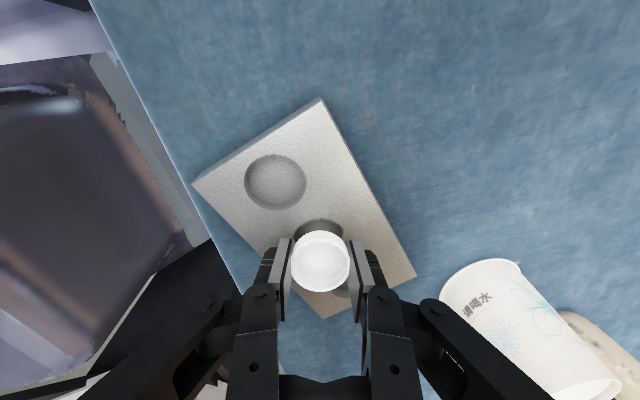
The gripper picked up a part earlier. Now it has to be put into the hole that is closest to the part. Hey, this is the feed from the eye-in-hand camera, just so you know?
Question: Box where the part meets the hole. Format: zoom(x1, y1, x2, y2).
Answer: zoom(260, 170, 370, 280)
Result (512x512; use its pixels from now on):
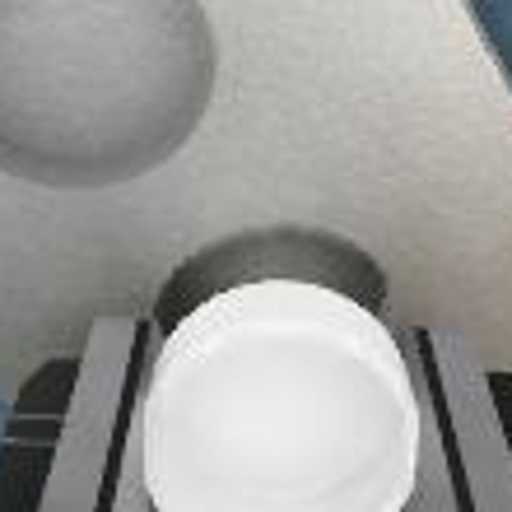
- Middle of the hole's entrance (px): (274, 328)
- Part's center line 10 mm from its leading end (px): (280, 434)

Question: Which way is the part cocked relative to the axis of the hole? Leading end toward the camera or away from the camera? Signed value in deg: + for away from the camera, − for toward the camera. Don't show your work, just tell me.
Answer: 11.4

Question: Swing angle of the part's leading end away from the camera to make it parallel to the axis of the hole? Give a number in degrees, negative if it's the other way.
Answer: -11.4
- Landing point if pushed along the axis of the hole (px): (271, 328)
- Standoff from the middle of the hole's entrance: 12.2 mm
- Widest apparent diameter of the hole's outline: 245 px
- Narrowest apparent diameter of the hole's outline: 194 px
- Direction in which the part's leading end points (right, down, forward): [-0.01, -0.30, 0.95]
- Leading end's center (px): (279, 389)

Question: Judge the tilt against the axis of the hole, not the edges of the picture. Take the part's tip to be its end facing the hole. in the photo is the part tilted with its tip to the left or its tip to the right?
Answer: right

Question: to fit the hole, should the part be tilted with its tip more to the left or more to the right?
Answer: left
